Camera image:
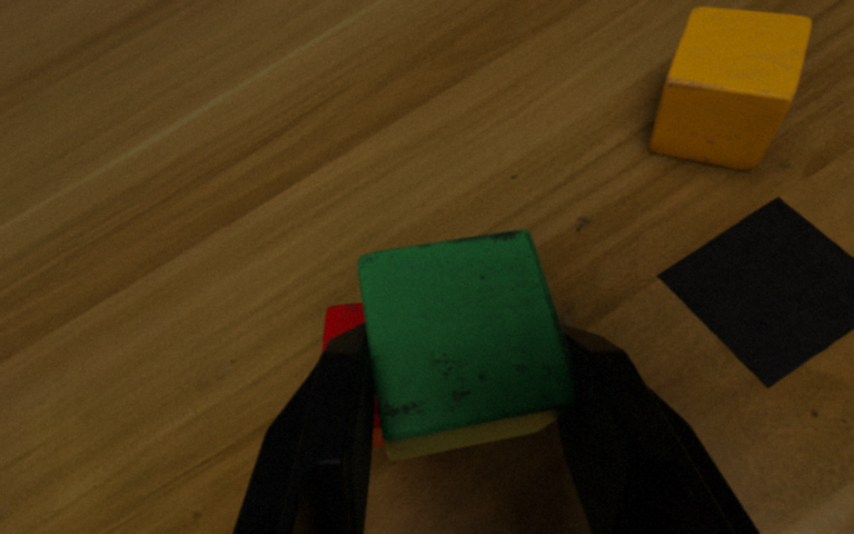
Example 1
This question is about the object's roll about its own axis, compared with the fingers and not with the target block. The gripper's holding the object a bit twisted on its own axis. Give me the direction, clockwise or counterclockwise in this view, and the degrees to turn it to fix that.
Clockwise, 10°
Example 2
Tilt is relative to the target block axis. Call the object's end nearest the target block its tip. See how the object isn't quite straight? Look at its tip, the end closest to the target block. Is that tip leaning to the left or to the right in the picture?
Left
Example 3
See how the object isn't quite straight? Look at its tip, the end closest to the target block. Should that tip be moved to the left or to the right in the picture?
Right
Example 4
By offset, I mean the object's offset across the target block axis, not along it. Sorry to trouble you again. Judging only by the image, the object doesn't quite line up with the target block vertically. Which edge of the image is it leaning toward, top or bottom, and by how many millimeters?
Bottom, 7.5 mm
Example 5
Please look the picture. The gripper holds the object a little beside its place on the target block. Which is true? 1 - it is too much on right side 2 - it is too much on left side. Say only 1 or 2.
1
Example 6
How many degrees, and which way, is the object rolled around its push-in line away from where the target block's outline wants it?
10° counterclockwise.
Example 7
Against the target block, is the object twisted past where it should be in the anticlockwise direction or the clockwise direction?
anticlockwise
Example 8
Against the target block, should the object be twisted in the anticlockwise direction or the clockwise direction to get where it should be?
clockwise
